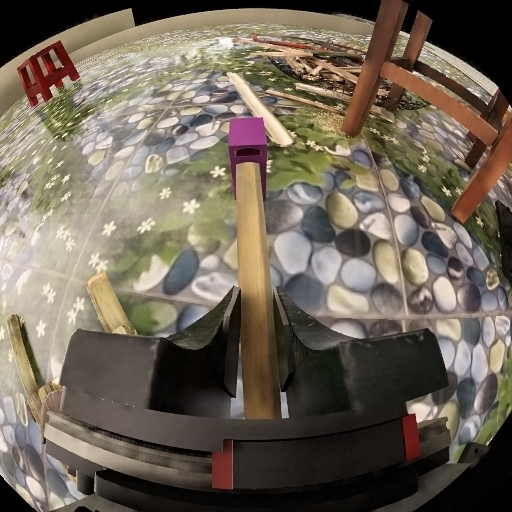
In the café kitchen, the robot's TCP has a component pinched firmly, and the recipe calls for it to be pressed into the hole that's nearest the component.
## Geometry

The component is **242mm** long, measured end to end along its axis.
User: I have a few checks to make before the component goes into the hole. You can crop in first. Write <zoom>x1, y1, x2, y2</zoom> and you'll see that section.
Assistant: <zoom>180, 130, 280, 230</zoom>
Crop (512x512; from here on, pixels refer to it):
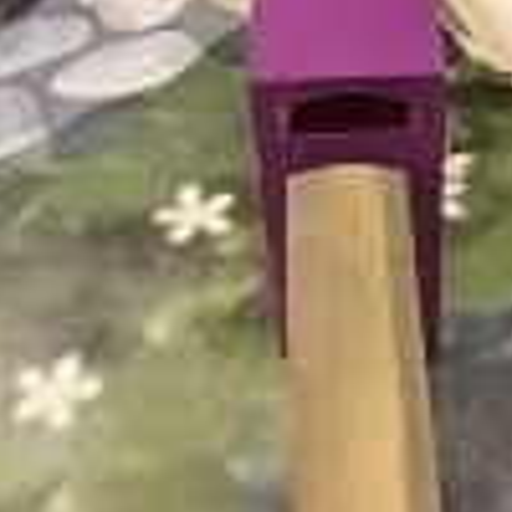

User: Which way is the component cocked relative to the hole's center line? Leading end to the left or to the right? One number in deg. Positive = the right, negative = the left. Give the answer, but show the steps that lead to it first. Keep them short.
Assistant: Leading end at (346, 178)
50 mm back along its center line: (357, 380)
If it were straight, that would be at (356, 381)
The difference has a component of 1.1 px to the right
At about 6.28 px/mm, that's 1.1 / 6.28 = 0.2 mm
Its tail end leans asin(0.2 / 50) = 0° that way
So: 0

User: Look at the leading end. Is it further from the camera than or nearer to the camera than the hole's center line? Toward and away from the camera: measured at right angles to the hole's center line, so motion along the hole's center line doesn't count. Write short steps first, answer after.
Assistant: Leading end at (346, 178), hole at (348, 112)
Gap along the axis ≈ 15.7 mm
Pushed straight in, it lands at (343, 128)
Its miss has a component of 15.0 px further from the camera
Scale that way ≈ 3.97 px/mm
Offset = 15.0 / 3.97 = 3.8 mm
So: further

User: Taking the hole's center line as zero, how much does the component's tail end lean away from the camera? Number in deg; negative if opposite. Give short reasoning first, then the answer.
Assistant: If it were straight, the component would be seen about 40° from end-on
It's seen about 40° from end-on
Its tail end leans 40 - 40 = 0°
So: 0

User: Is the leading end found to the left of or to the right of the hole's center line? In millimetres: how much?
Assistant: 1.0 mm left
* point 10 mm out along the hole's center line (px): (350, 144)
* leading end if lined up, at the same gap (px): (351, 163)
